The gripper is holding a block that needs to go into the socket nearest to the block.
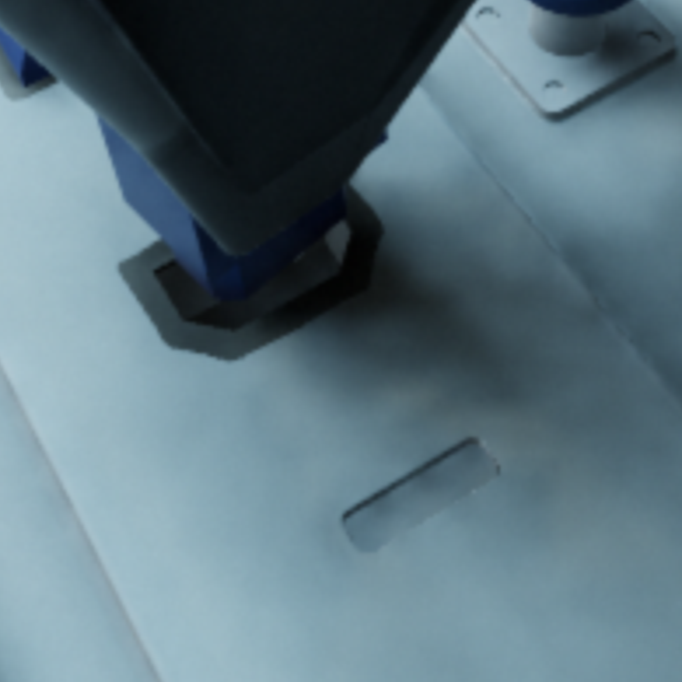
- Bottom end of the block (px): [269, 231]
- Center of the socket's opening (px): [261, 263]
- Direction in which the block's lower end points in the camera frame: [0.11, 0.62, 0.78]
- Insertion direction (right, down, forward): [0.10, 0.63, 0.77]
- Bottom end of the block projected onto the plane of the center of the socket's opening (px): [272, 247]

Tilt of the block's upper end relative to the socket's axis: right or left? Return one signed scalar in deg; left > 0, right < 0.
1

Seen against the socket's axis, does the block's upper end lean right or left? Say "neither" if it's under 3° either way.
neither

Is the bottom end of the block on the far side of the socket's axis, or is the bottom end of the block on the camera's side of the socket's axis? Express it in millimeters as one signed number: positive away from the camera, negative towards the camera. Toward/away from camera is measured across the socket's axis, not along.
1.4

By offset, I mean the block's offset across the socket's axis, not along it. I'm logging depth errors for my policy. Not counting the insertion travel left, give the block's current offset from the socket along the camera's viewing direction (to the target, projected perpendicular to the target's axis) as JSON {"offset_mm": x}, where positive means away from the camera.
{"offset_mm": 1.4}
